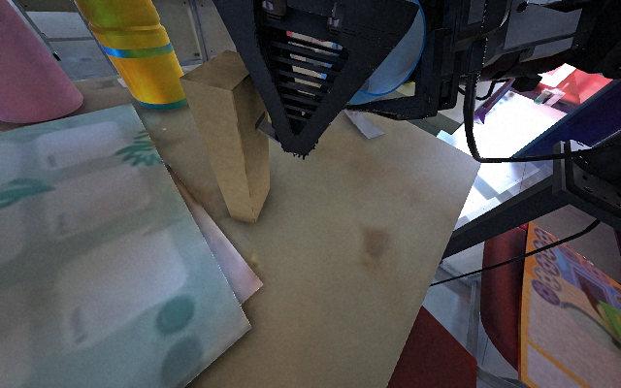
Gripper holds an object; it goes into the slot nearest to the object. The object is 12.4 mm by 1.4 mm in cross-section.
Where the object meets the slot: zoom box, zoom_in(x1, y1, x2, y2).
zoom_in(210, 80, 310, 180)
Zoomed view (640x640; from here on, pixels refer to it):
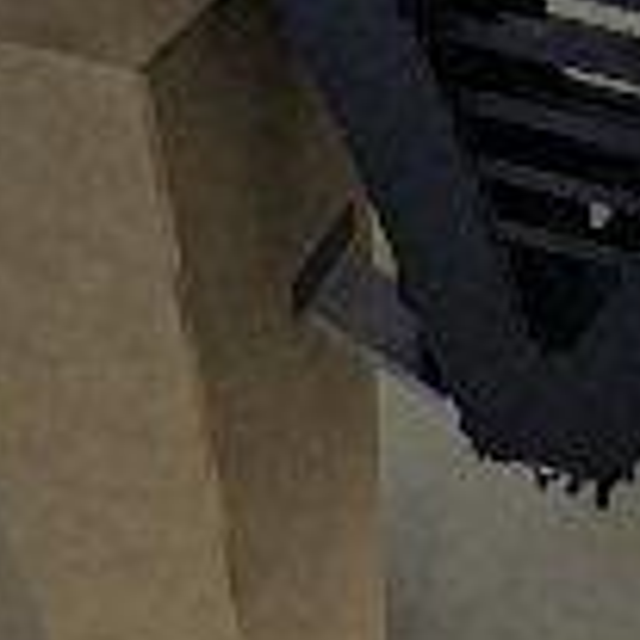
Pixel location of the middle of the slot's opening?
(325, 258)
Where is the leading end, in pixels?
(329, 284)
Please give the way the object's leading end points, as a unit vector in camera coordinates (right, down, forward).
[-0.82, -0.49, -0.30]
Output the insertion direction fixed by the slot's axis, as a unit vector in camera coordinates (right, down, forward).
[-0.97, -0.23, -0.01]
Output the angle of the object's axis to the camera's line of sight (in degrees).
84°
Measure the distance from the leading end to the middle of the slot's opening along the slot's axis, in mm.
2.4 mm
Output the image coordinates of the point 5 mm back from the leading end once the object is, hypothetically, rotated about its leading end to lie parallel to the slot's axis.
(379, 296)
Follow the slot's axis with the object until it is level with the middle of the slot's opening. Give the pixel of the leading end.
(305, 279)
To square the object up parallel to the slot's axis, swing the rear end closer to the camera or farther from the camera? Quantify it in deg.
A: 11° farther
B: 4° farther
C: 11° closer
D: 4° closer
C
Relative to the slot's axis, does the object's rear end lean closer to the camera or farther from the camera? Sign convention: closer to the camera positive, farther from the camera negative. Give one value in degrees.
-11
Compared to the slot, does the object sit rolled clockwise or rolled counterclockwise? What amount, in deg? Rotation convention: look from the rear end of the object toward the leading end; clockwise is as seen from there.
clockwise, 4°
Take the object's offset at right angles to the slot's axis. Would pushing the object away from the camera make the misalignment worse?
No
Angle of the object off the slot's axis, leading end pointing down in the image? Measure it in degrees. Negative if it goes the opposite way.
-21
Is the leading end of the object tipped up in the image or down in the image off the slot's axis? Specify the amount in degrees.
up, 21°
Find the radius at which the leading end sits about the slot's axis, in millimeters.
5.4 mm
